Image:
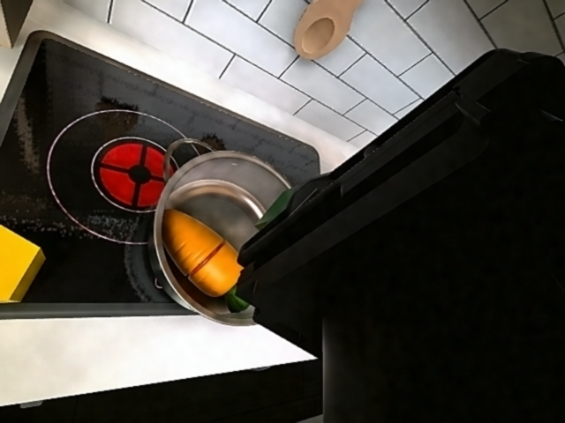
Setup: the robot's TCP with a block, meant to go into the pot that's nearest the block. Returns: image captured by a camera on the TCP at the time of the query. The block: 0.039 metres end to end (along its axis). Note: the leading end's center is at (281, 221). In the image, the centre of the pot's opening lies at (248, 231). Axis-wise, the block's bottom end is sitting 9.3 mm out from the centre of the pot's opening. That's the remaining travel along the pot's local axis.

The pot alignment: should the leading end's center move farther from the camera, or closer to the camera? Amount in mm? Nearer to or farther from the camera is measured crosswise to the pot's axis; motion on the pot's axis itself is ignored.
Closer, 23.2 mm
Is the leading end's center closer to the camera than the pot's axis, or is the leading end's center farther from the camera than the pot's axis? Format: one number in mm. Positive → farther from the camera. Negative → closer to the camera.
23.2
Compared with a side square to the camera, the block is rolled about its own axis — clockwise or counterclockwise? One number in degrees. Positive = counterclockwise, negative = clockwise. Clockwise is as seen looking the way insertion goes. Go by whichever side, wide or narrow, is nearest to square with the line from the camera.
29
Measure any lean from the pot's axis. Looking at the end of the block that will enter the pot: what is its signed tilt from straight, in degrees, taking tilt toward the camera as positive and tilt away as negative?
-5°
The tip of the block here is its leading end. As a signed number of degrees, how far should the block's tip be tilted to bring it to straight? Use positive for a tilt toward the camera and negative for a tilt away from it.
+5°
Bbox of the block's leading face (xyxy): [254, 191, 305, 252]
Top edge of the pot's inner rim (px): (216, 155)
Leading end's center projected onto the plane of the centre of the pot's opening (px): (274, 224)
